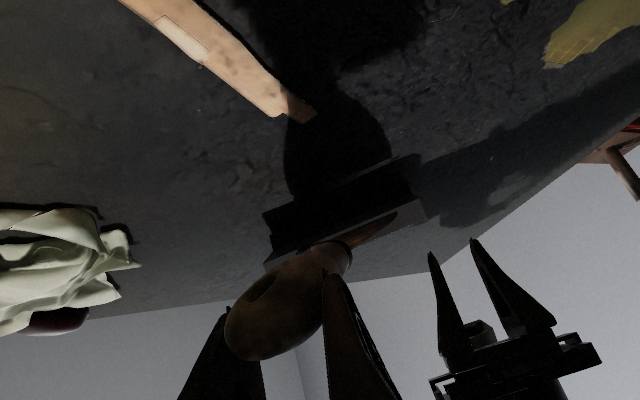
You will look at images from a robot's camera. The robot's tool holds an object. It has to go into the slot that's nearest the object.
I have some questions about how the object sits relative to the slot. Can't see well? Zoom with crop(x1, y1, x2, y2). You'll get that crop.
crop(160, 100, 460, 400)
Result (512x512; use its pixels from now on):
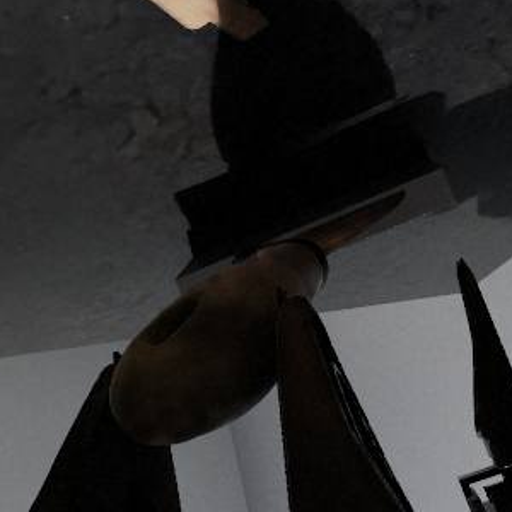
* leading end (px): (318, 230)
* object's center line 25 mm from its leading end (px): (311, 239)
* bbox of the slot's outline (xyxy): [231, 192, 405, 262]
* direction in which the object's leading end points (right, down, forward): [0.16, -0.05, 0.99]
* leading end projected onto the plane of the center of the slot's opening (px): (318, 229)
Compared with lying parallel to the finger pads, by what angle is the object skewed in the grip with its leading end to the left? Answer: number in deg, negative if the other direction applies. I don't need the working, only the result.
-1
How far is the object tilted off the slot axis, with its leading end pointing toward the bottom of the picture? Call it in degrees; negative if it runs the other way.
+3
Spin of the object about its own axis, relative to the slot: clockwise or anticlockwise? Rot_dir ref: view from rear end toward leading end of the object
anticlockwise
